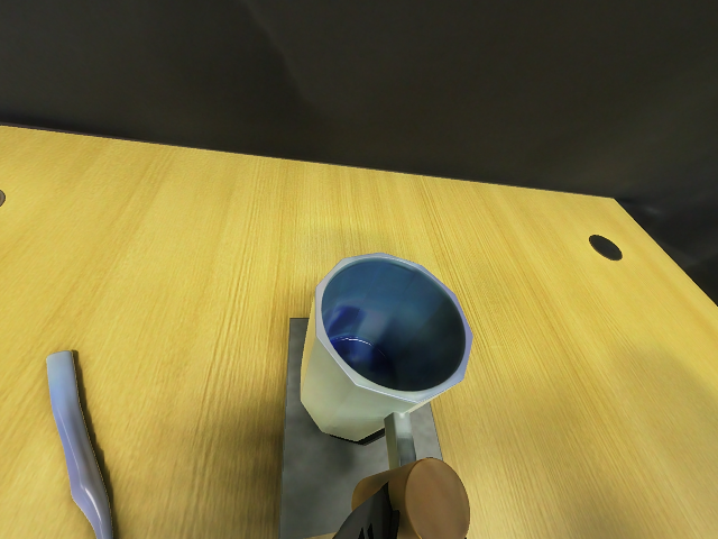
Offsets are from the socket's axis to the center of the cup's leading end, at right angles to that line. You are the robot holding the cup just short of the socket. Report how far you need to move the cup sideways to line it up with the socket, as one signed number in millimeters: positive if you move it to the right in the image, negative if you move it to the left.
+10 mm
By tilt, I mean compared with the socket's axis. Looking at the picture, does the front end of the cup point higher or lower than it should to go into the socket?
lower
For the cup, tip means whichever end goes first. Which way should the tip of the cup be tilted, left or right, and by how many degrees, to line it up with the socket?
Right, 3.0 degrees
